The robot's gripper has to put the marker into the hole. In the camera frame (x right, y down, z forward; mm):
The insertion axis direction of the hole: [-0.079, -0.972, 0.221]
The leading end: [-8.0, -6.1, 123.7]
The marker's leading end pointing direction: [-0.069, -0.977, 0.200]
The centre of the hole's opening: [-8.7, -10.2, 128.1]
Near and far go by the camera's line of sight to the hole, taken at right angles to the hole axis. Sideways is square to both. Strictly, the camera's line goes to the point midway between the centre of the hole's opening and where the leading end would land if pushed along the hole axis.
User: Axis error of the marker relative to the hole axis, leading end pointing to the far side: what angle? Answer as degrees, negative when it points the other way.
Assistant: -1

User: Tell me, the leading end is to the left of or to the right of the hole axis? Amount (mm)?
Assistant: 0 mm

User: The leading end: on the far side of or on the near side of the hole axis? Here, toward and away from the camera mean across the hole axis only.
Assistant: near side
